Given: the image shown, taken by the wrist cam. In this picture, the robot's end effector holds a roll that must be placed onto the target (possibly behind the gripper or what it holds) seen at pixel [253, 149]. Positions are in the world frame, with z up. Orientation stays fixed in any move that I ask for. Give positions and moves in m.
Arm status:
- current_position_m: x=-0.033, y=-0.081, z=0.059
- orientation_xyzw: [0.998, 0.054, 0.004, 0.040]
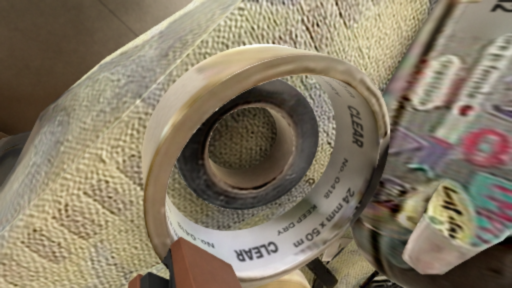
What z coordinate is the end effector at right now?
0.059
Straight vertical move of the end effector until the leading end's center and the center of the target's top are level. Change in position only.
x=0.000, y=0.000, z=-0.007
